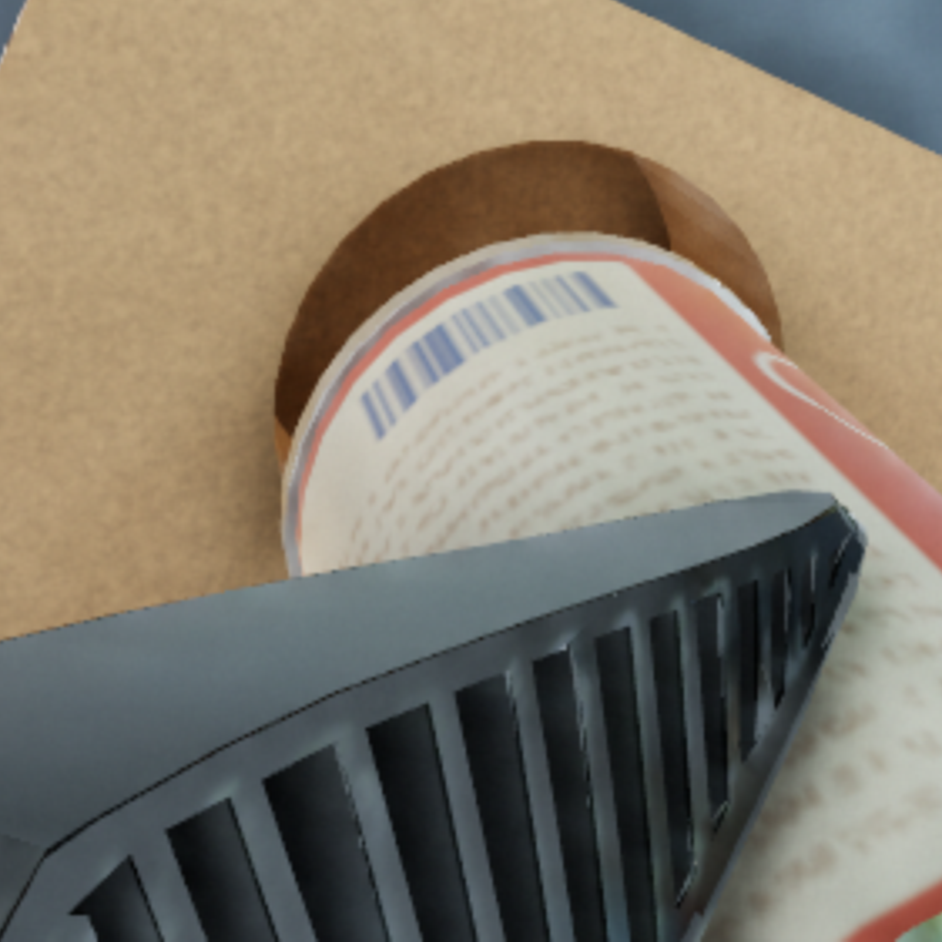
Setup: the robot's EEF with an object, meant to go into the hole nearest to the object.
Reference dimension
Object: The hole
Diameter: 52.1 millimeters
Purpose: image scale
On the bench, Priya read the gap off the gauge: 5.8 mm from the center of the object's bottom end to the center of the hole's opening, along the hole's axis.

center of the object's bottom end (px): (547, 482)
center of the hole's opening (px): (541, 398)
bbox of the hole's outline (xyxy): [274, 140, 783, 640]
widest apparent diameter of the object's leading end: 536 px
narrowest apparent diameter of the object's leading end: 455 px
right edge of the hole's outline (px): (784, 370)
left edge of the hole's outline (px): (273, 429)
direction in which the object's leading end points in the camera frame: [-0.32, -0.25, 0.92]
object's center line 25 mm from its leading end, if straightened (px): (629, 606)
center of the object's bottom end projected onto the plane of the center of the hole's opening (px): (532, 459)
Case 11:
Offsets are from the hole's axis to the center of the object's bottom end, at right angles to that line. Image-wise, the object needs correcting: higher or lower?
Higher
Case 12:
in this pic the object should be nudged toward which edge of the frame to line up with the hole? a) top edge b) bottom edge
a
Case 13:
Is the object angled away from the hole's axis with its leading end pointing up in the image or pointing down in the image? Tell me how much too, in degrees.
3° up
